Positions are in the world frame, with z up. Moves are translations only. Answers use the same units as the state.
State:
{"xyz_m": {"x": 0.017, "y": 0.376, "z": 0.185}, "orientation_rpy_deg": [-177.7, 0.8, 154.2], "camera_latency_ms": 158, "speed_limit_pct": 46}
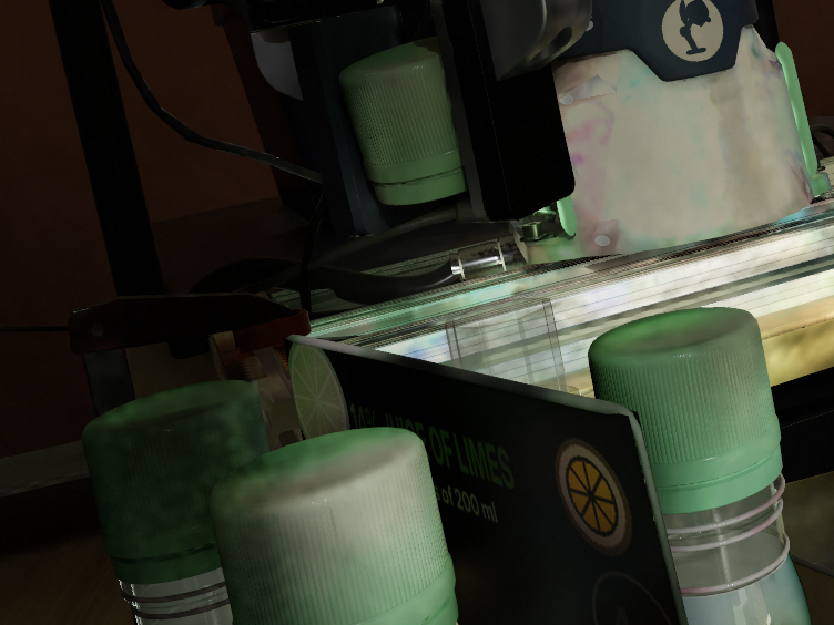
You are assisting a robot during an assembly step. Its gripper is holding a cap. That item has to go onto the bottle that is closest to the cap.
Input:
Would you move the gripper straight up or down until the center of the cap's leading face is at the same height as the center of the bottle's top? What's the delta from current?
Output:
{"x": 0.000, "y": 0.000, "z": -0.027}
